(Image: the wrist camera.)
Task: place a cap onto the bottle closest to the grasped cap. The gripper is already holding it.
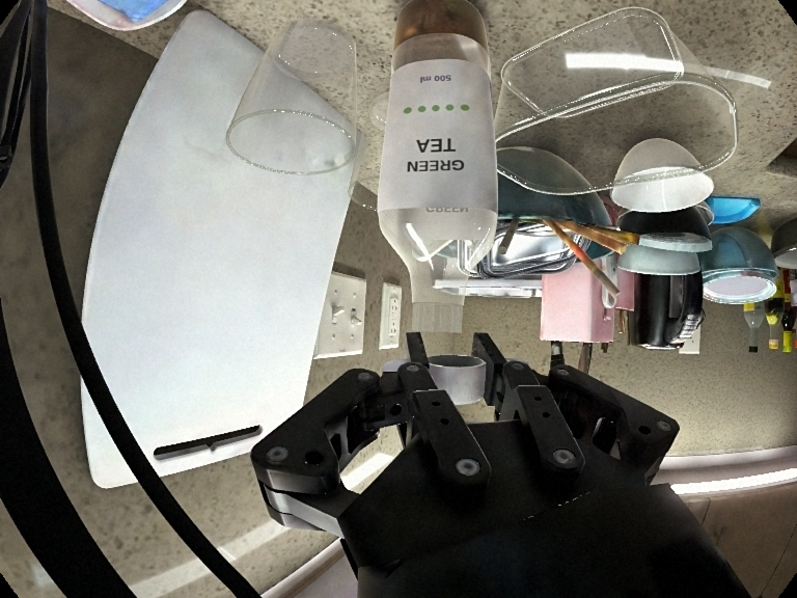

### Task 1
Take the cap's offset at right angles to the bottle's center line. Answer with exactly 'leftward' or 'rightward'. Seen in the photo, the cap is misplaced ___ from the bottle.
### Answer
rightward
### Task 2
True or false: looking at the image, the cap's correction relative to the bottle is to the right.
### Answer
False
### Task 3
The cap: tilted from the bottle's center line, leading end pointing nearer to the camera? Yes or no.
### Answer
Yes
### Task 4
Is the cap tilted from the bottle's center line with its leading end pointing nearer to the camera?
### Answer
Yes
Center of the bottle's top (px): (436, 331)
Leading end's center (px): (453, 360)
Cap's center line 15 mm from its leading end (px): (452, 391)
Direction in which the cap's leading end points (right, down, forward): [0.03, -1.00, -0.02]
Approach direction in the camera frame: [0.06, -1.00, 0.06]
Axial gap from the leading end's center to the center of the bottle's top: 13 mm
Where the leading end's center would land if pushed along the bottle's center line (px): (455, 333)
